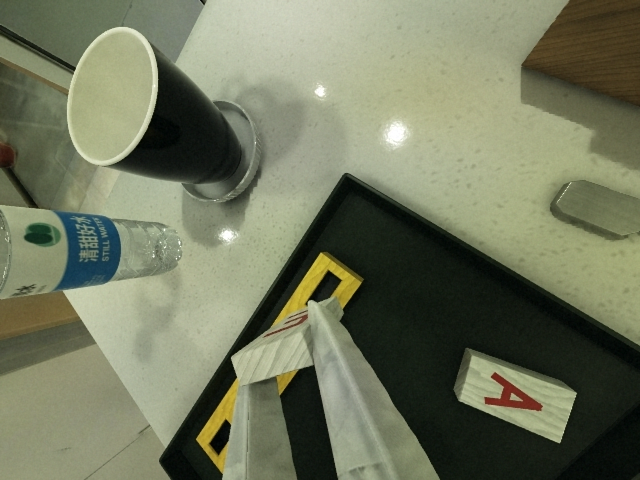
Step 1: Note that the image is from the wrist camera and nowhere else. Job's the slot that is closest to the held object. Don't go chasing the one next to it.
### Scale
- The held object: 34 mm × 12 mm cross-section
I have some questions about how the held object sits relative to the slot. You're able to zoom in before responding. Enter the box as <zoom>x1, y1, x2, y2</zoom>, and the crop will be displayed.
<zoom>240, 240, 400, 400</zoom>
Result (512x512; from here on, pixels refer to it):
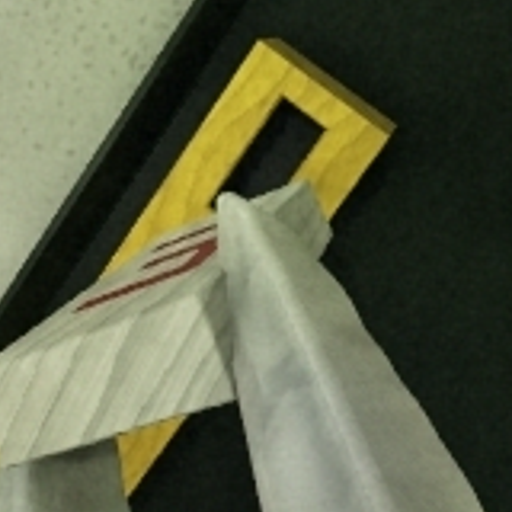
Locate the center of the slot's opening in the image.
(264, 169)
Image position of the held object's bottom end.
(244, 235)
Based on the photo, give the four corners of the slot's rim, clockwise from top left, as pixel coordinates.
(281, 94), (327, 129), (247, 243), (204, 206)
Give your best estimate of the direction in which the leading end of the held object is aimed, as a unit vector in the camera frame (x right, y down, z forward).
[0.30, 0.02, 0.95]
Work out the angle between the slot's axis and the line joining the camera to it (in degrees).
21°
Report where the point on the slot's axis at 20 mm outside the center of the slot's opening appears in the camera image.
(238, 189)
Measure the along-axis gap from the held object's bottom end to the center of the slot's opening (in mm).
37.0 mm
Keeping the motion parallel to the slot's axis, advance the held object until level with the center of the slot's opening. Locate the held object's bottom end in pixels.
(291, 188)
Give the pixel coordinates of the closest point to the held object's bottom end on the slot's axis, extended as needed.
(210, 210)
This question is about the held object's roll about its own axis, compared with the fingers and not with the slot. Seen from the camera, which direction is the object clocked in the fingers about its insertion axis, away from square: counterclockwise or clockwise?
clockwise
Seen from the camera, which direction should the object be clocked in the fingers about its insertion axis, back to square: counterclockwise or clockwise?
counterclockwise
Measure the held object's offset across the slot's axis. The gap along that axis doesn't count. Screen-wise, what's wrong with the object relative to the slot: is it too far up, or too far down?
It's too far down on the screen.
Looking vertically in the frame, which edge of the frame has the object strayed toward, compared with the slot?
The bottom edge
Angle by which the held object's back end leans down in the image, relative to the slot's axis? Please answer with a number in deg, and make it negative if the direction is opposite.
0
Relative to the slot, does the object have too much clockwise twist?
Yes.
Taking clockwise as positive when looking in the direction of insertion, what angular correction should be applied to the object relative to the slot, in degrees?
-31°
